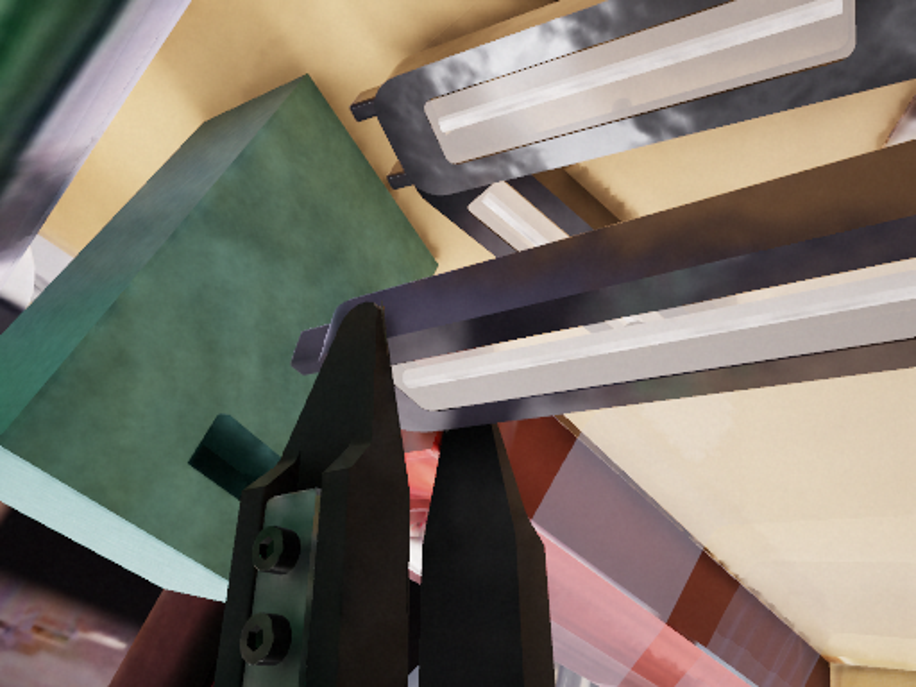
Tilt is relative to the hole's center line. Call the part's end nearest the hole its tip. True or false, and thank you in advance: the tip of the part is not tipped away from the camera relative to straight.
True
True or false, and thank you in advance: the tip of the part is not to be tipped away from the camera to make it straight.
False
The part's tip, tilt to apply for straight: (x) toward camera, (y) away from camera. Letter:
y
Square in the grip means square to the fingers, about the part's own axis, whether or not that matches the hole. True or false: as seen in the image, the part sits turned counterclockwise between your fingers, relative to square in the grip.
False
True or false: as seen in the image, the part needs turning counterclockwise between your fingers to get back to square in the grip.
True
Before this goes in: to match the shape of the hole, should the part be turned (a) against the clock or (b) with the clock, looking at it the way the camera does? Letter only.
b
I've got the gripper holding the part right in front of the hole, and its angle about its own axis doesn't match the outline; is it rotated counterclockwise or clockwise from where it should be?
It's rotated 7° counterclockwise from where it should be.
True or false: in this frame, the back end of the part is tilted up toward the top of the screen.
True
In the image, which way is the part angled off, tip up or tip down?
Tip down
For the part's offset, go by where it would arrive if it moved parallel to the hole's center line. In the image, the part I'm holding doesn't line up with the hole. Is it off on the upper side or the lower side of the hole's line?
upper
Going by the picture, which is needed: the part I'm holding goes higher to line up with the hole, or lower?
lower
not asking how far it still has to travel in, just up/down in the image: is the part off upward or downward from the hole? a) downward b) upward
b
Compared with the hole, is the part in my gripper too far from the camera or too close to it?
It's too close to the camera.
